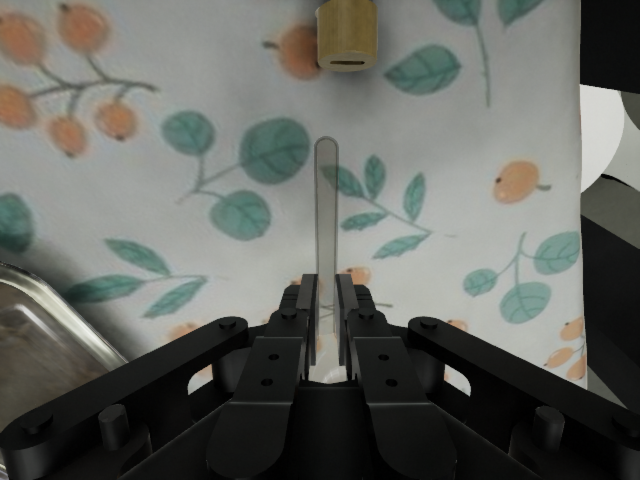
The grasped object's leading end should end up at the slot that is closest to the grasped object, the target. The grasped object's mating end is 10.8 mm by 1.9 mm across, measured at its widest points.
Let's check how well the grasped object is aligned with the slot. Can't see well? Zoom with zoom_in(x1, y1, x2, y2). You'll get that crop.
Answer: zoom_in(220, 10, 450, 240)
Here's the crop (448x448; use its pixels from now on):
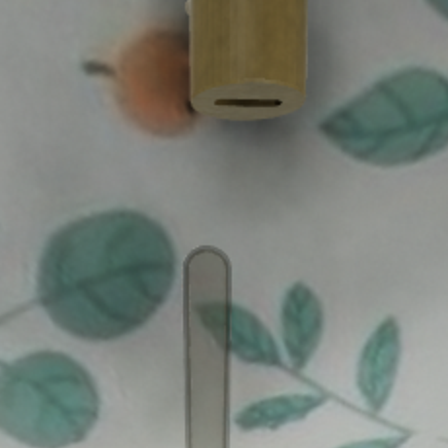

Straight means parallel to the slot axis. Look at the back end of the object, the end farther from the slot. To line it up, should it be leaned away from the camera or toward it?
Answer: Toward it

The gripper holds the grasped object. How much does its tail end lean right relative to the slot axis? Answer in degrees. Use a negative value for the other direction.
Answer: -1

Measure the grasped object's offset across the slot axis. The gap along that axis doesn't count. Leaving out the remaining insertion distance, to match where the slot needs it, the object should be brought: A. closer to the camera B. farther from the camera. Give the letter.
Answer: A

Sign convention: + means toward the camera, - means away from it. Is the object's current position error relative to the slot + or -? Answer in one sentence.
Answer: The error is -.

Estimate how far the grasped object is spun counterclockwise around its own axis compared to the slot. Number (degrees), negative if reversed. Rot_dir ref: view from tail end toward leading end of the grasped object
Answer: -14

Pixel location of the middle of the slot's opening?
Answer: [248, 102]

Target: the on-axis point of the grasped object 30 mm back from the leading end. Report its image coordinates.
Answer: [206, 390]

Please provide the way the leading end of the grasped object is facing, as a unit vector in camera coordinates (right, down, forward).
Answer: [0.00, -0.97, -0.24]

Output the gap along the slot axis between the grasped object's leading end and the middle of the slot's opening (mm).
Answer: 26.5 mm

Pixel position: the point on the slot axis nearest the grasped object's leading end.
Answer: [247, 243]

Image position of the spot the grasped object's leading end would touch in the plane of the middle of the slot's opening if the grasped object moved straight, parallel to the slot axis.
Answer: [206, 107]
